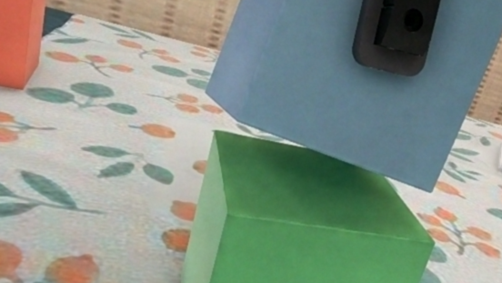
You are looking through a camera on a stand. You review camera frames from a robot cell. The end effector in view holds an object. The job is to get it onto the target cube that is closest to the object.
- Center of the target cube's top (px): (315, 180)
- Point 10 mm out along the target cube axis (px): (323, 155)
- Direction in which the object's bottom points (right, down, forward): [-0.38, 0.92, 0.09]
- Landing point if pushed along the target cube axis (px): (299, 172)
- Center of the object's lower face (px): (309, 139)

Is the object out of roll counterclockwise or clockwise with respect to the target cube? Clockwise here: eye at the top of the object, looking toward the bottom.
Counterclockwise

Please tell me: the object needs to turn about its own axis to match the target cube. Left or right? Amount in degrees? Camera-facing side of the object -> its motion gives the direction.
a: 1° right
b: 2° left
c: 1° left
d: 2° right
b
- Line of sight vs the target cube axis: 69°
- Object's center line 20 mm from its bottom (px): (329, 88)
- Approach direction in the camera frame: [-0.30, 0.90, 0.32]
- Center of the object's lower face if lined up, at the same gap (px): (325, 147)

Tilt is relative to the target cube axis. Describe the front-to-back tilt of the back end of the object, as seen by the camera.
Leaning away from the camera

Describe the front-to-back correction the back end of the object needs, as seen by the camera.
Leaning toward the camera

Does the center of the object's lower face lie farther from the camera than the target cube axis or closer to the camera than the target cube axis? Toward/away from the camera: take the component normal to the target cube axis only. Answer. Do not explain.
Farther

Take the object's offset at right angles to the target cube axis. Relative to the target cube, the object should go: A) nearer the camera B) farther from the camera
A

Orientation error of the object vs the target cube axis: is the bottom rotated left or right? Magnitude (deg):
5° left

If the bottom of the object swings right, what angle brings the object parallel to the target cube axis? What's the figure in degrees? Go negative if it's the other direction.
5
